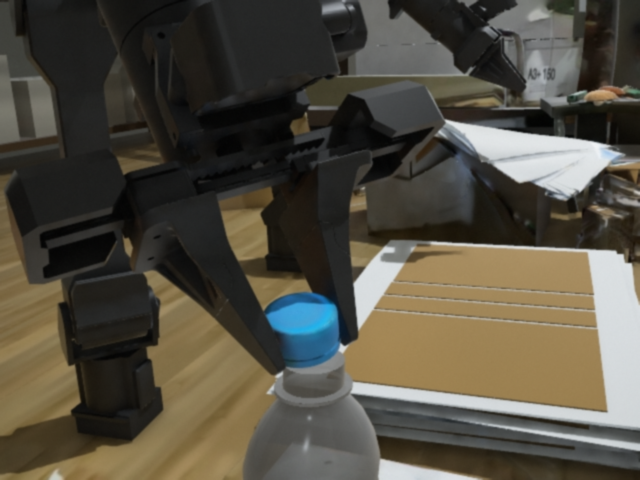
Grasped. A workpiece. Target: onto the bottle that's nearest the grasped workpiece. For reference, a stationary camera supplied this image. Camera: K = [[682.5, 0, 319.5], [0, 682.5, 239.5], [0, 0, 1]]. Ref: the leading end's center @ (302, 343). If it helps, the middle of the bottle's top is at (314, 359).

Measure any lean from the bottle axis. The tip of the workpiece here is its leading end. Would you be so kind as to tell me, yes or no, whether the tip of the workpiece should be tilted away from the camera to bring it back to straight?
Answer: No
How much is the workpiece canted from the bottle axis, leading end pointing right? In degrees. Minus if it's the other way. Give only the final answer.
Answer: +2
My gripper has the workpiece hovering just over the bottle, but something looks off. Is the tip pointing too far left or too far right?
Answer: Too far right.
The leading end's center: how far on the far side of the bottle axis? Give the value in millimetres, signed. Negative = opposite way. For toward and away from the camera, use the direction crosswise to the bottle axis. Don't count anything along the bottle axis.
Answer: +2
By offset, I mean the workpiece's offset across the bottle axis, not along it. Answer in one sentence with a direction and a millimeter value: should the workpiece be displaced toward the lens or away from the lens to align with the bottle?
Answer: It should be displaced 2 mm toward the lens.
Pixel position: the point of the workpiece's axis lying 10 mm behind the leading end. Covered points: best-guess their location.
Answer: (300, 324)
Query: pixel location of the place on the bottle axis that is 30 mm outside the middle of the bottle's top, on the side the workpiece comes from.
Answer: (310, 292)
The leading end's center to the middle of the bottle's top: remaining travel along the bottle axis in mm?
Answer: 7 mm
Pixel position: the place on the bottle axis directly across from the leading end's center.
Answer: (313, 344)
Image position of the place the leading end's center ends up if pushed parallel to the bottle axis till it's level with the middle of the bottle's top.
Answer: (303, 358)
